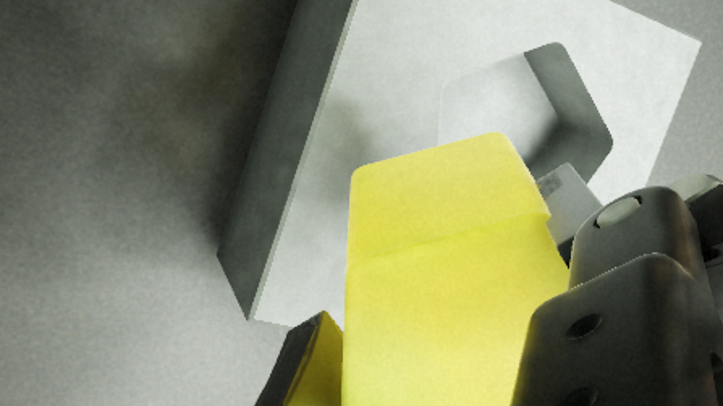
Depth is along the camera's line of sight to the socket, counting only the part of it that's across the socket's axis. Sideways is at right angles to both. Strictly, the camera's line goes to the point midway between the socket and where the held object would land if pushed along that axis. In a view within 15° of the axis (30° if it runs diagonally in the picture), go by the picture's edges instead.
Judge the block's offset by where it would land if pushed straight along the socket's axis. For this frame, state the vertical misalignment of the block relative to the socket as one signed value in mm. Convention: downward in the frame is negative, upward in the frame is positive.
-22.2 mm
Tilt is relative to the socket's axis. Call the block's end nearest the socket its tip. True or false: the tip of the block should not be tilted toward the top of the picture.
True
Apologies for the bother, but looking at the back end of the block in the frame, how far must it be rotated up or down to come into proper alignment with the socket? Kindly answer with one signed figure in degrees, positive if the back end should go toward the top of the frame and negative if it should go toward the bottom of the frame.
+12°
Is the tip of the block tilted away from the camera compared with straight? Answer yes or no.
yes
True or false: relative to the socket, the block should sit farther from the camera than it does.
True
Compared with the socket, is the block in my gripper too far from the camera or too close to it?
It's too close to the camera.
